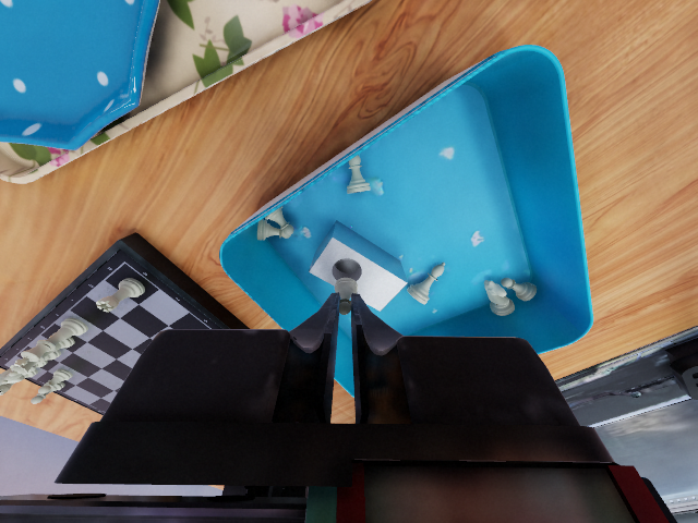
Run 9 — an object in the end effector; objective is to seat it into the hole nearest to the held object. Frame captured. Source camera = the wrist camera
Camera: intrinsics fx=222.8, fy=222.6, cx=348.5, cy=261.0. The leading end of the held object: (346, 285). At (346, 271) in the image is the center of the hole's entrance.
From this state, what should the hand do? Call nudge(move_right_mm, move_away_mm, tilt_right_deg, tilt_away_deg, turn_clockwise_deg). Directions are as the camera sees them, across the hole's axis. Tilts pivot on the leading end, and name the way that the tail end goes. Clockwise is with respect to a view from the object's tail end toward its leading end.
nudge(-0.3, -9.0, 0, -11, 0)
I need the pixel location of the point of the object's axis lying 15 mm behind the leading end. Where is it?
(345, 301)
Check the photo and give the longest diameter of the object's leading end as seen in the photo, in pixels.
23
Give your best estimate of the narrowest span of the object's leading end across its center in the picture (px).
16
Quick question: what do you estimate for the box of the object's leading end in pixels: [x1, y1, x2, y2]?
[335, 277, 357, 293]
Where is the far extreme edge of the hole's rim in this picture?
(346, 283)
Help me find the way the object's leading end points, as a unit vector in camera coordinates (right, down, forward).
[0.05, -0.64, 0.77]
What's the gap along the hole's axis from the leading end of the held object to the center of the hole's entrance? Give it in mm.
4.1 mm
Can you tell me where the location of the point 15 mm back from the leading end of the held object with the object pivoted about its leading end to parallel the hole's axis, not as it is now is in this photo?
(345, 298)
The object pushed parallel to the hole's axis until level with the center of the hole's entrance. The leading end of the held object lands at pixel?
(346, 282)
